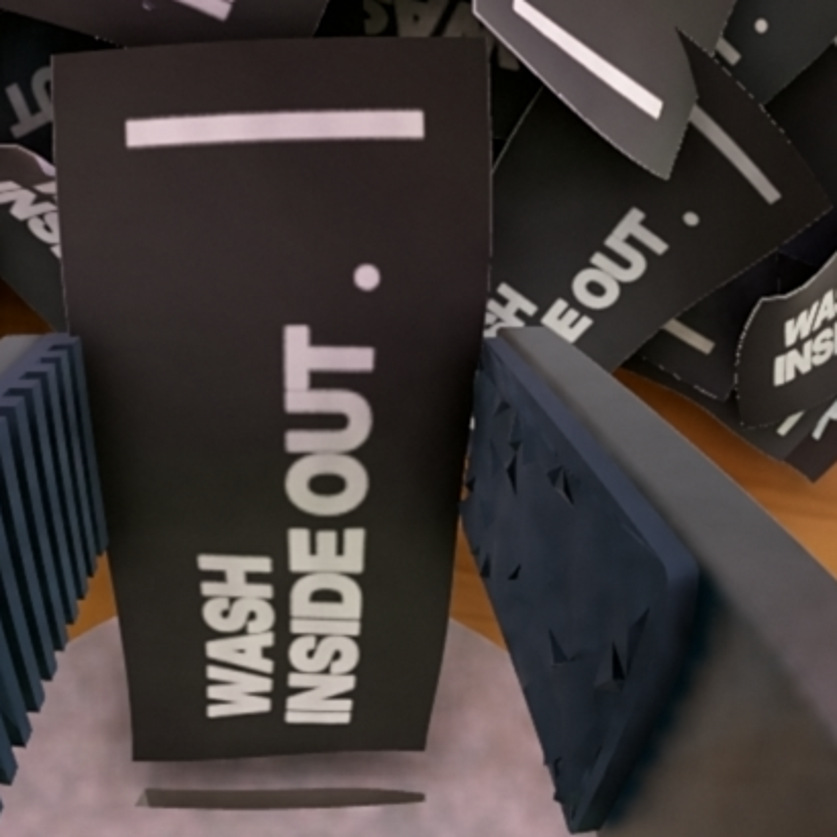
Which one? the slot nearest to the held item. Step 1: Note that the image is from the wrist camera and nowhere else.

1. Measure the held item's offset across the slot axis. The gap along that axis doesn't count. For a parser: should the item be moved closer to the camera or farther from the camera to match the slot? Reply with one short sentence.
It should be moved closer to the camera.
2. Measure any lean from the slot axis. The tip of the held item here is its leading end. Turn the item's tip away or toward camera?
away
